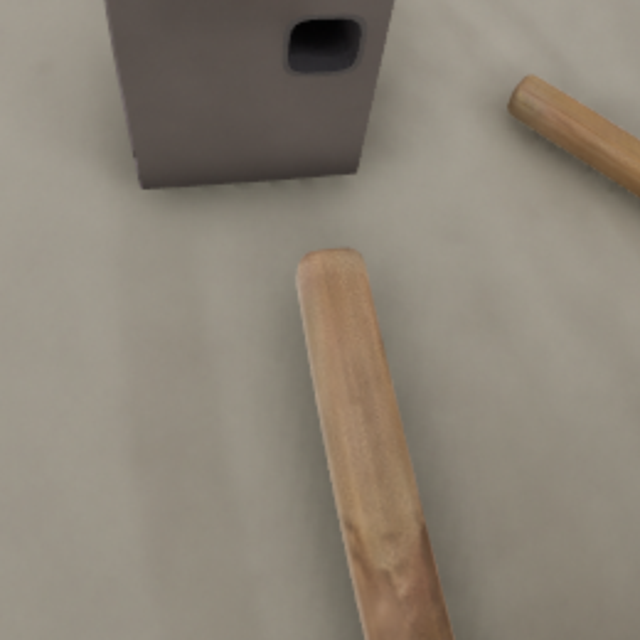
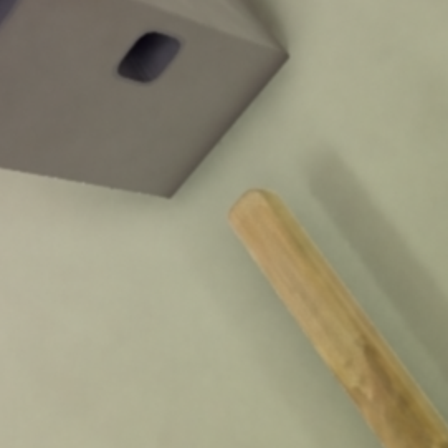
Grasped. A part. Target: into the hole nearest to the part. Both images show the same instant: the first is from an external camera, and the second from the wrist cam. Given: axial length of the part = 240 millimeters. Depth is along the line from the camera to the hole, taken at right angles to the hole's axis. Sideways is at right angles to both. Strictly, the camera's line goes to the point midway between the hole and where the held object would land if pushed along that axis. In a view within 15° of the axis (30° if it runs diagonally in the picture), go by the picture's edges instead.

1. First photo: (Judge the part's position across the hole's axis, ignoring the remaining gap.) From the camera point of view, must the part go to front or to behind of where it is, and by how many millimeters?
To front, 6.2 mm
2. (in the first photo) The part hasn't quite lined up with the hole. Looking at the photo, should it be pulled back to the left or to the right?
It should be pulled back to the right.
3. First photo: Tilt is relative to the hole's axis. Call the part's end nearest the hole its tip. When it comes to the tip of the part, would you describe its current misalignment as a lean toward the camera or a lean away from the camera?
Toward
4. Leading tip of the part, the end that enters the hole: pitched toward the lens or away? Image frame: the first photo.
Toward the lens
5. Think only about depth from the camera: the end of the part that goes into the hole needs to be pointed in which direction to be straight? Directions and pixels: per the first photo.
Away from the camera
